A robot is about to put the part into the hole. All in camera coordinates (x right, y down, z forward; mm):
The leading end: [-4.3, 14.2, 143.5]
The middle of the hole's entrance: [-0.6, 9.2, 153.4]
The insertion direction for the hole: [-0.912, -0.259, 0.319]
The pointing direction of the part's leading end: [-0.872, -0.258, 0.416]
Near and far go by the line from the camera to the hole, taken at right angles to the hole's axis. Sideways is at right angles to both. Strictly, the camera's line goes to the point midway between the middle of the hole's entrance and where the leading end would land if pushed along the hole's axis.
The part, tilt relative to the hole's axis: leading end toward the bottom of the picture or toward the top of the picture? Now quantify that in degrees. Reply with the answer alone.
Up, 1°
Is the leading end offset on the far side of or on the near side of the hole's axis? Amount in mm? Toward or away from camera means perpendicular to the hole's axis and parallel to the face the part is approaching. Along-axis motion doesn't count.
Near side, 9.6 mm
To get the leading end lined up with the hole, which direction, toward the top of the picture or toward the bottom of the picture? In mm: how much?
Up, 6.7 mm
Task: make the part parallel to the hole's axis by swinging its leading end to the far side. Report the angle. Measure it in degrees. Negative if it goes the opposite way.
-6
